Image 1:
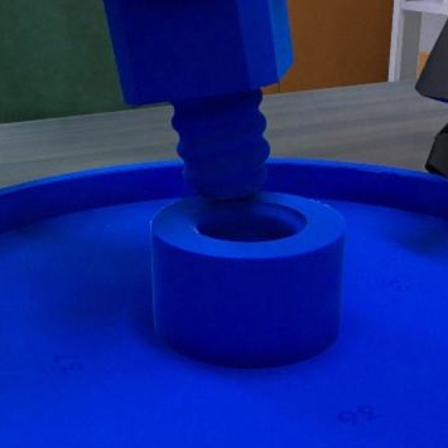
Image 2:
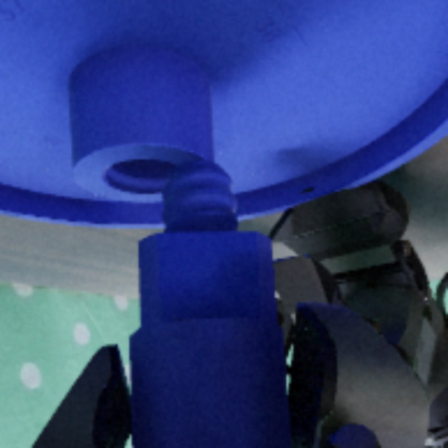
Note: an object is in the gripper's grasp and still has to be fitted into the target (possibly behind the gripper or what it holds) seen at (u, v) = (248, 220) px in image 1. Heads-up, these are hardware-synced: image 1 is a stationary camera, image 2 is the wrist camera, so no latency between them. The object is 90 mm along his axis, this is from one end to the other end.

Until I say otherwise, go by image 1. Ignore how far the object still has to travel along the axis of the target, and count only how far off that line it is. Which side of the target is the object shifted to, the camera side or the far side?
The far side, 16.5 mm.
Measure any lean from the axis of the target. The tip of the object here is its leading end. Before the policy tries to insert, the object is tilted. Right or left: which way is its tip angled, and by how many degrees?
Right, 9 degrees
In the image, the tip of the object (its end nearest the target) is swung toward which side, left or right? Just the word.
right
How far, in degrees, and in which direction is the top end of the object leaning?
9° to the left
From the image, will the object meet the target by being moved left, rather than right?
No
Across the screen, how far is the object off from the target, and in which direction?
4.1 mm to the left
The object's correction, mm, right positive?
4.1 mm
